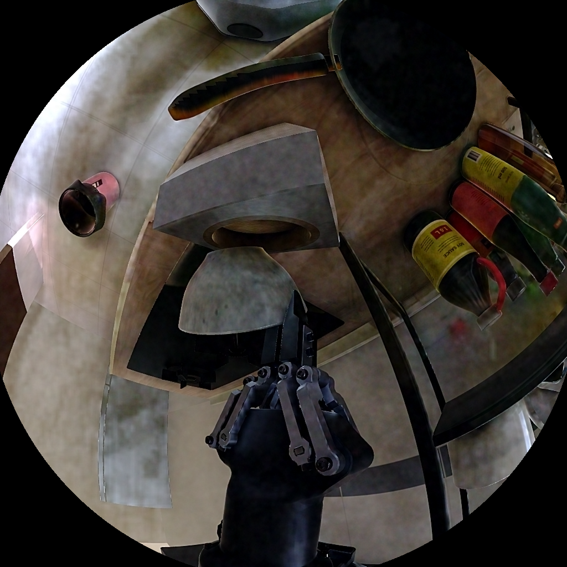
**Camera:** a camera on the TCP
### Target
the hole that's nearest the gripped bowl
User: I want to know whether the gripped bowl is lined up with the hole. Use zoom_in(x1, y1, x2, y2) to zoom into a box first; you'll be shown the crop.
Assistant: zoom_in(130, 150, 360, 380)
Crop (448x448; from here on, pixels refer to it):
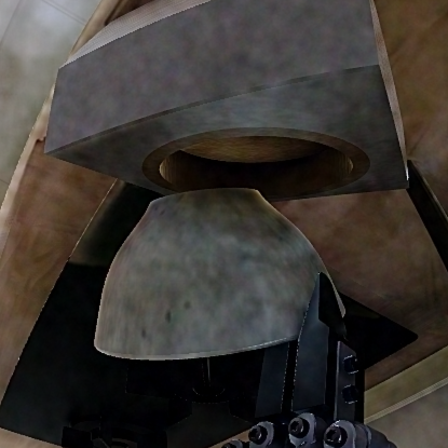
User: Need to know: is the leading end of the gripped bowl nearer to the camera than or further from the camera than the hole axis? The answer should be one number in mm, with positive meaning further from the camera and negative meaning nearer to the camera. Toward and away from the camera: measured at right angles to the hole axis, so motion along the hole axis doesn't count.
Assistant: -0.6
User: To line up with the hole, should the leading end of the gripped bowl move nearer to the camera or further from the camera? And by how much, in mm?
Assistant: 0.6 mm further
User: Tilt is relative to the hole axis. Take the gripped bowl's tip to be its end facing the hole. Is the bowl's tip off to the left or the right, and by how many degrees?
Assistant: The left, 5.7°
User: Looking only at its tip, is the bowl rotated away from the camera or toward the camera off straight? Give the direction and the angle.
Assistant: Toward the camera, 5.8°
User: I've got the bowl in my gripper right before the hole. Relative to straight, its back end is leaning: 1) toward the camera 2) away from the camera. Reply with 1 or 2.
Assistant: 2
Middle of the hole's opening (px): [256, 172]
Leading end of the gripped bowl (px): [204, 198]
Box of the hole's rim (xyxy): [159, 136, 352, 196]
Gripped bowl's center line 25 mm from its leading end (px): [210, 254]
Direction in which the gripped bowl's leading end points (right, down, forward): [-0.12, -0.99, -0.03]
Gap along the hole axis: 12.1 mm
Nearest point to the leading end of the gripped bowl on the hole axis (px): [256, 198]
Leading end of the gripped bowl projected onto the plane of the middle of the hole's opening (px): [204, 172]
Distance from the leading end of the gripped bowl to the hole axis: 23.5 mm
